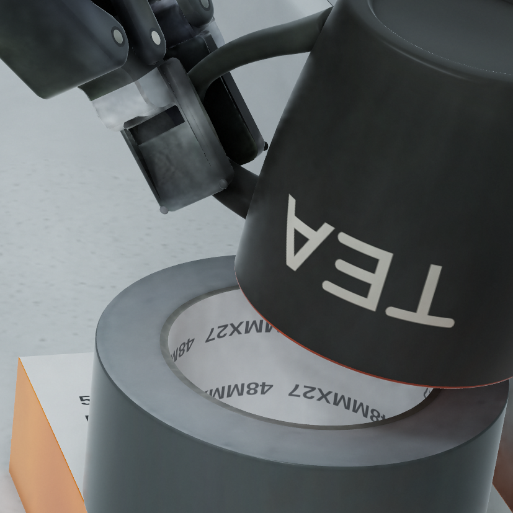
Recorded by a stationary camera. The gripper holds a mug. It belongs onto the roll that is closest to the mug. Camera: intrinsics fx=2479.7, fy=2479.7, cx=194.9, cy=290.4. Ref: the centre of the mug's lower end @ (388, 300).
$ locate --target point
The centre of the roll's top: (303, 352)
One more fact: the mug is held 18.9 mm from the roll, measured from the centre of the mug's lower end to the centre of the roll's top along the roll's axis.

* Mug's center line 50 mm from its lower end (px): (437, 142)
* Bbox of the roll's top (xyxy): [95, 253, 510, 467]
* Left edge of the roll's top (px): (96, 320)
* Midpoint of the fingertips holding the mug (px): (213, 178)
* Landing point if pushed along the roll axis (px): (378, 359)
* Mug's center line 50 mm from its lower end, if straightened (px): (414, 137)
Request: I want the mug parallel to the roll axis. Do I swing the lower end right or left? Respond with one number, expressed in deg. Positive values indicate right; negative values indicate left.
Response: +7
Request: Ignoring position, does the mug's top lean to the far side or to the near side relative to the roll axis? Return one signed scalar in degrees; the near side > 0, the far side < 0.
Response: +1
